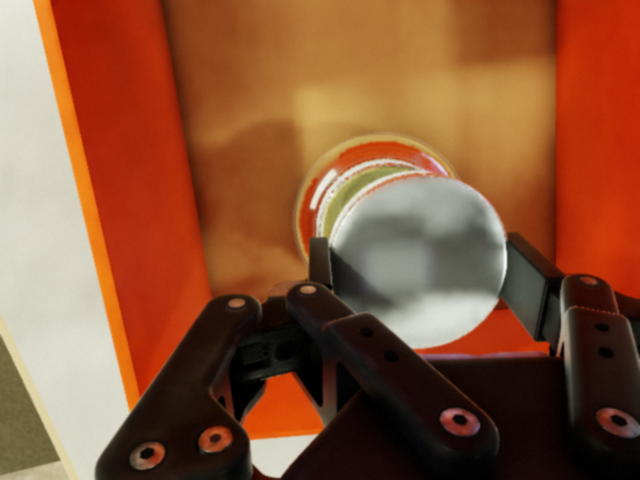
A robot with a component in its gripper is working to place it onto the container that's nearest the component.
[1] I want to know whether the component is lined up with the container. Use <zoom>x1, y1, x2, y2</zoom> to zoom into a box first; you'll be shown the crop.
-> <zoom>260, 50, 600, 390</zoom>
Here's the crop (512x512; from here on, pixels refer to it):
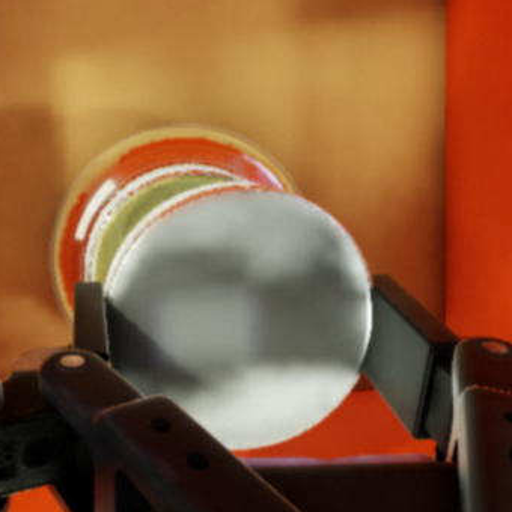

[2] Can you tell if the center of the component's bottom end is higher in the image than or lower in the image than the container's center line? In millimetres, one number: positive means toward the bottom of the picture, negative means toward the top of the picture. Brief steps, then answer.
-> Leading end at [229, 310], container at [192, 276]
Gap along the axis ≈ 21.7 mm
Pushed straight on, it lands at [215, 291]
Its miss has a component of 14.3 px toward the bottom of the picture
Scale that way ≈ 3.49 px/mm
Offset = 14.3 / 3.49 = 4.1 mm
So: 4.1

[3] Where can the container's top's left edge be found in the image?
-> [86, 276]

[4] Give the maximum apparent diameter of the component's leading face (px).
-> 258

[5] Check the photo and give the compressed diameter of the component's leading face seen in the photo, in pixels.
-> 245

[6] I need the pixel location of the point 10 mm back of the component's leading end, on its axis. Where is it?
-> [237, 320]

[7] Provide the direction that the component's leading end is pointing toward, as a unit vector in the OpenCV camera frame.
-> [0.01, -0.19, 0.98]

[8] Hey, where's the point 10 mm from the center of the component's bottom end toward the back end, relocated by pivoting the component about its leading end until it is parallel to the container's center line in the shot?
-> [237, 321]

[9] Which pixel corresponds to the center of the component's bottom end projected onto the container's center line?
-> [203, 294]
